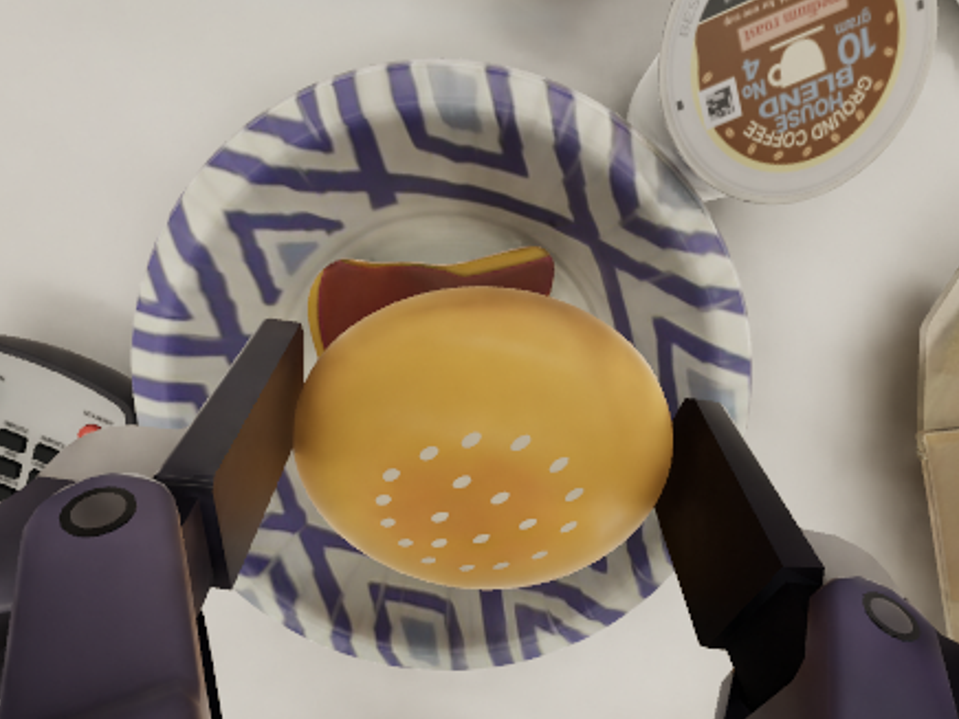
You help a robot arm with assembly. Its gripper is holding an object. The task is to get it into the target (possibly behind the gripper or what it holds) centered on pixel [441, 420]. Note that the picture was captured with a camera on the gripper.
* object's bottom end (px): (481, 449)
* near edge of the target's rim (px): (468, 104)
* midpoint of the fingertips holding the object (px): (492, 388)
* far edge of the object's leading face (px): (464, 551)
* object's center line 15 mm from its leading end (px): (480, 507)
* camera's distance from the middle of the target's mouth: 12.1 cm
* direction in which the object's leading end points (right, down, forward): [0.02, -0.67, 0.75]
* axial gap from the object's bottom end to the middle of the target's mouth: 20.0 mm
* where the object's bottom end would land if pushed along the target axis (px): (480, 421)

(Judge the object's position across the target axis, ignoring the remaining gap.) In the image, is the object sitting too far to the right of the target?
Yes

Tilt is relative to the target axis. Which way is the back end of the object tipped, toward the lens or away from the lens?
Away from the lens

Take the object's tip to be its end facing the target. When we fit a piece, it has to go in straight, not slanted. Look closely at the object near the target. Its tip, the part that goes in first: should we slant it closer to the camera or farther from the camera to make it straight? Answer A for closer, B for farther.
B
